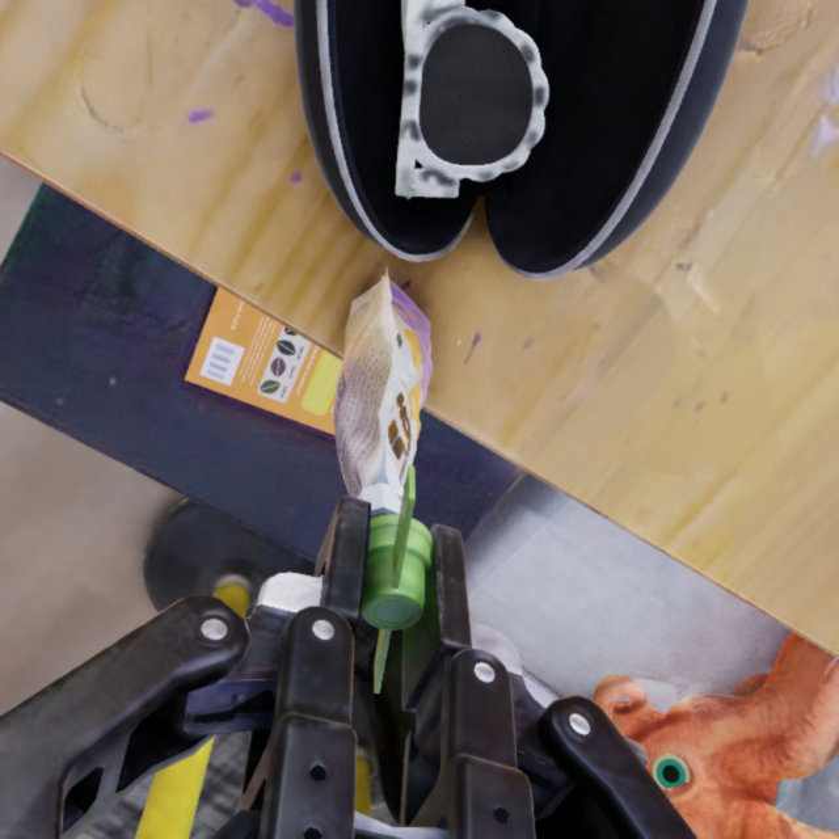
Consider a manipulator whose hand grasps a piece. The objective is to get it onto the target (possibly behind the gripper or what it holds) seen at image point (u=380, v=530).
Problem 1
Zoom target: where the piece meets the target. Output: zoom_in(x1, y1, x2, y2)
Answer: zoom_in(310, 450, 480, 620)
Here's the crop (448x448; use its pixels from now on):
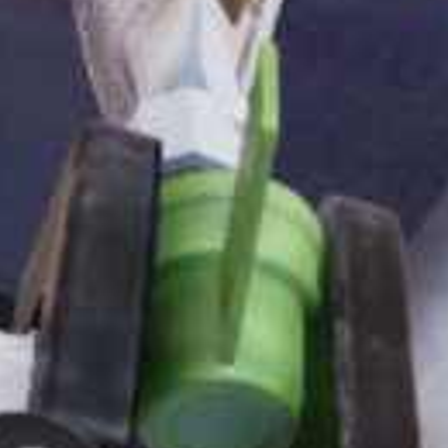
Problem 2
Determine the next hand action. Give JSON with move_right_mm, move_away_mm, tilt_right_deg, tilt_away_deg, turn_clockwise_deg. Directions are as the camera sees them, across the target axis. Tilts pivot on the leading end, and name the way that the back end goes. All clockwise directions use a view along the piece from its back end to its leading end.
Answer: {"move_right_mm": -2.5, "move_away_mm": 1.7, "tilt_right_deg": 3, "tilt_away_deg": -16, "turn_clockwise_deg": 0}
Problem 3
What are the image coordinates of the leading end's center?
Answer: (217, 239)
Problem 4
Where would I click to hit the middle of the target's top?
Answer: (187, 211)
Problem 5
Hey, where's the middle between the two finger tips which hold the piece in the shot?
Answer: (206, 243)
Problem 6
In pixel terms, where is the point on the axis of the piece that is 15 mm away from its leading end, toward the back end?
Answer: (219, 379)
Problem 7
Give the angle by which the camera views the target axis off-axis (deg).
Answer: 32
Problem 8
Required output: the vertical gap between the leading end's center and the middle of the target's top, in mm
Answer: 8
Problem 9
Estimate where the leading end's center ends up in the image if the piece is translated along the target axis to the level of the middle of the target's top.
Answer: (214, 193)
